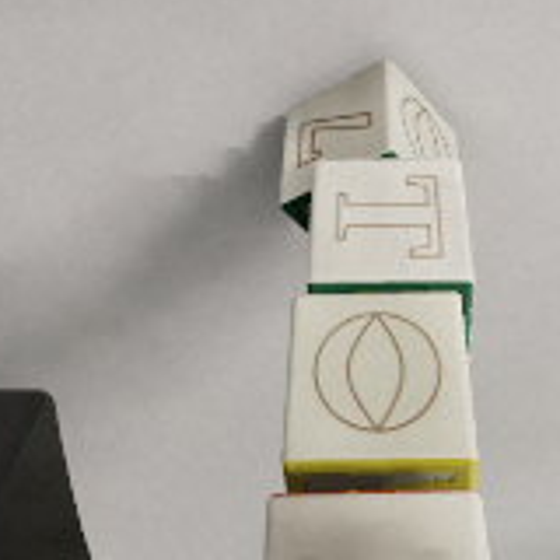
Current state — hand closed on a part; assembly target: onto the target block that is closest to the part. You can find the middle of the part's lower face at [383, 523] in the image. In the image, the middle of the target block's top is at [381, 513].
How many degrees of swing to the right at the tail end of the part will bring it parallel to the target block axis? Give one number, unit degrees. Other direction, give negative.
1

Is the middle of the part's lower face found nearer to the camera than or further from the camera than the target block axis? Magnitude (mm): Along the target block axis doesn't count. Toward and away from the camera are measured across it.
7.4 mm nearer

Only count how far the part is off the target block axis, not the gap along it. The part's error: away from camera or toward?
Toward the camera.

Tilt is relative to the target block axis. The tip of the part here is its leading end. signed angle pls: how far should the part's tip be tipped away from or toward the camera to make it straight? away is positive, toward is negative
+9°

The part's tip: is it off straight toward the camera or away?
Toward, by 9°.
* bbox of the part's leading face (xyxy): [265, 484, 488, 555]
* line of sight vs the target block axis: 64°
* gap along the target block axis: 5.0 mm
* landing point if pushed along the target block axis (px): [382, 488]
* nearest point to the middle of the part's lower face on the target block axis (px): [382, 547]
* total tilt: 9°
